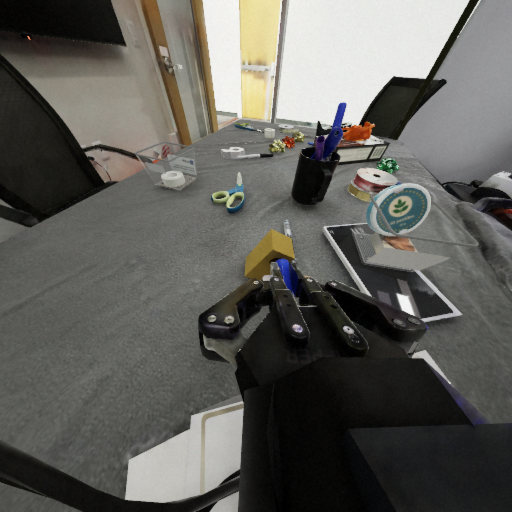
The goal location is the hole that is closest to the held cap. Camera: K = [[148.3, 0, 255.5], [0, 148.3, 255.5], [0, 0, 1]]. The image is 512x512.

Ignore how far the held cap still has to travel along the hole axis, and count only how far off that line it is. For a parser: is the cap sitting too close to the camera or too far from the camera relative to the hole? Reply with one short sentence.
It is too close to the camera.
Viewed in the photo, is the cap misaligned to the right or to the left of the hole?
Right
